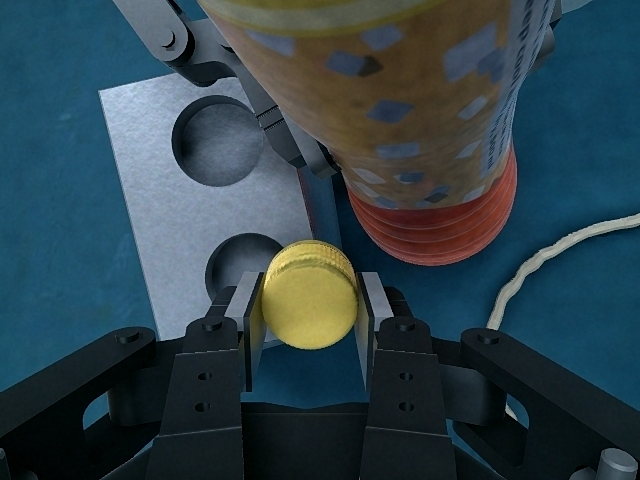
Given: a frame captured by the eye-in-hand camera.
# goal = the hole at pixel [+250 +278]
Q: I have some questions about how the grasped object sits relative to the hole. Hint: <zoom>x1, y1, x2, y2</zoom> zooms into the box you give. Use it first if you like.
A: <zoom>160, 150, 490, 480</zoom>
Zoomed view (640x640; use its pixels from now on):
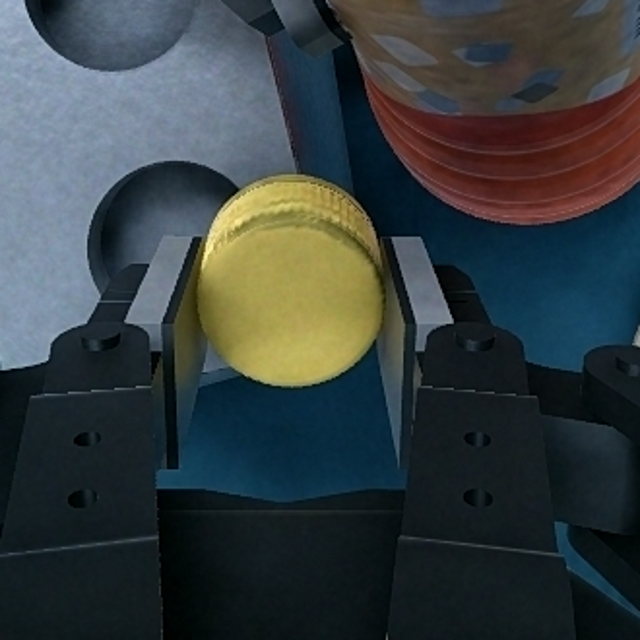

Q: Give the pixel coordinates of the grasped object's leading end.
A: [292, 257]

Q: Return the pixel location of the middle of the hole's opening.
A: [175, 248]

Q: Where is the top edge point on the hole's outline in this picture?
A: [174, 160]

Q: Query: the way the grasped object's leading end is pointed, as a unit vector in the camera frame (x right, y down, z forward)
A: [-0.01, -0.29, 0.96]

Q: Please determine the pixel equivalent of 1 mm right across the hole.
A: 5.3

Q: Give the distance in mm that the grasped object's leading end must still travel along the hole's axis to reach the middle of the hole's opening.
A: Hard to tell from nearly end-on: probably 0 to 14 mm. A look from the side would settle it.

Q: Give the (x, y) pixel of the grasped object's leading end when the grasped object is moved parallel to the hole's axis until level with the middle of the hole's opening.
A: [292, 250]

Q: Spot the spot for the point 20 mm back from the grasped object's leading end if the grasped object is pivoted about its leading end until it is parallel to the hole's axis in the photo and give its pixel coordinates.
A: [290, 272]

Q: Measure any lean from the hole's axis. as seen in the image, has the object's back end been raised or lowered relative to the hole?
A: it's been lowered.

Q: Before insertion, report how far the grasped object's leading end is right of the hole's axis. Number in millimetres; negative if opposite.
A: 22

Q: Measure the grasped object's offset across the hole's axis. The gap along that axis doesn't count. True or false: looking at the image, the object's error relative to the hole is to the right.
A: True
